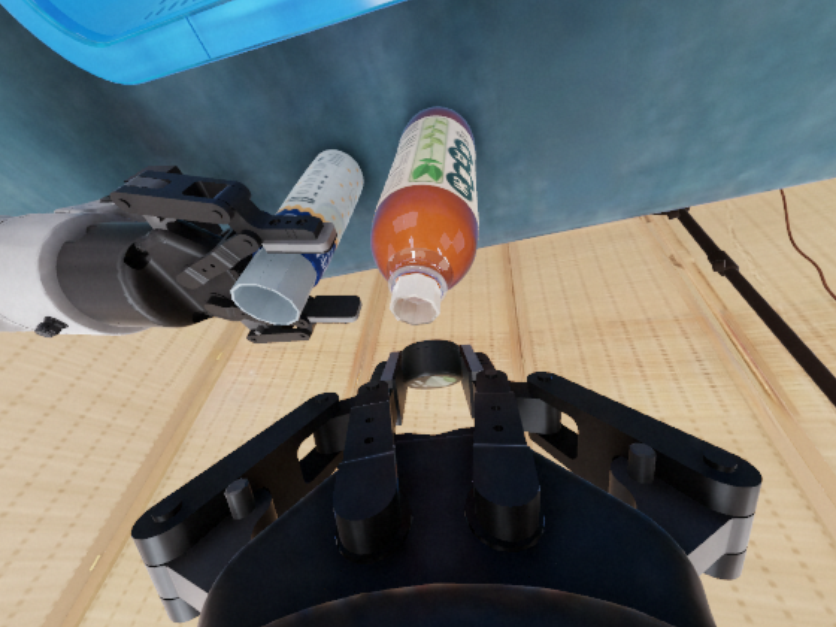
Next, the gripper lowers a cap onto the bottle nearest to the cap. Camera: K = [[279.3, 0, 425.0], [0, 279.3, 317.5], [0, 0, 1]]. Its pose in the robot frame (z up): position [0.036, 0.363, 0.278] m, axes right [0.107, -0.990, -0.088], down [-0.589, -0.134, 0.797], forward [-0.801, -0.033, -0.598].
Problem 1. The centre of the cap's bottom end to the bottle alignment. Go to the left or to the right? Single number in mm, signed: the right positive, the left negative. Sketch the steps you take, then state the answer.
Leading end at (430, 350), bottle at (414, 311)
Gap along the axis ≈ 11.2 mm
Pushed straight on, it lands at (431, 333)
Its miss has a component of 19.4 px to the right
Scale that way ≈ 1.9 px/mm
Offset = 19.4 / 1.9 = 10.2 mm
So: -10.2
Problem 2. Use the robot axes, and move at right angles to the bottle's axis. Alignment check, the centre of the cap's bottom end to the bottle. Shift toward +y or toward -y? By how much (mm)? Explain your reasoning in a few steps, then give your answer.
Move to the right ≈ -10.2 mm, along [0.04, -1.00, 0.00]
Move away from the viewer ≈ -17.7 mm, along [-1.00, -0.04, 0.00]
y: -10.2 × -1.0 + -17.7 × -0.04 = 10.9 mm
So: +y, 10.9 mm
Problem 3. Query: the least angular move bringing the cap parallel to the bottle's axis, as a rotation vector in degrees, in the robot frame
[-11, 8, 0]
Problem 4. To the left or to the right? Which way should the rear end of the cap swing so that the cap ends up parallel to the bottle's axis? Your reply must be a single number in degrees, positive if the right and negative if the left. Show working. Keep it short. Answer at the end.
Leading end at (430, 350)
10 mm back along its center line: (432, 369)
If it were straight, that would be at (428, 367)
The difference has a component of 3.6 px to the right
At about 1.97 px/mm, that's 3.6 / 1.97 = 1.8 mm
Its rear end leans asin(1.8 / 10) = 10° that way, so its leading end points to the left
So: -10
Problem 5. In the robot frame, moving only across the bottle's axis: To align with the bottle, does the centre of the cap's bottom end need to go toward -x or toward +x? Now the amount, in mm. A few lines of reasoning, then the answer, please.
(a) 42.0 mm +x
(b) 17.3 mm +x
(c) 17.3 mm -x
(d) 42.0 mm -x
Move to the right ≈ -10.2 mm, along [0.04, -1.00, 0.00]
Move away from the viewer ≈ -17.7 mm, along [-1.00, -0.04, 0.00]
x: -10.2 × 0.04 + -17.7 × -1.0 = 17.3 mm
So: b
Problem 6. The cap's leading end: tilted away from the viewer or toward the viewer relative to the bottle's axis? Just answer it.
toward
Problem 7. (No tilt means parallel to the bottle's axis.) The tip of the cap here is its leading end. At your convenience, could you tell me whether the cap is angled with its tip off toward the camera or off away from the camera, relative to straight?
Toward
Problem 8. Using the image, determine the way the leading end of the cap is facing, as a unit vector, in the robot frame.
[0.14, 0.19, -0.97]
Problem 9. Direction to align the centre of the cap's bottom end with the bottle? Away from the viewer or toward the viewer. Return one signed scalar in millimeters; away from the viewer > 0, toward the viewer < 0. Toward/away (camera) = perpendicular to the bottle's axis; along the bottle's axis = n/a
-17.7
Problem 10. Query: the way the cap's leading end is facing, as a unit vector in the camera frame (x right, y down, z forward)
[-0.09, -0.88, 0.46]
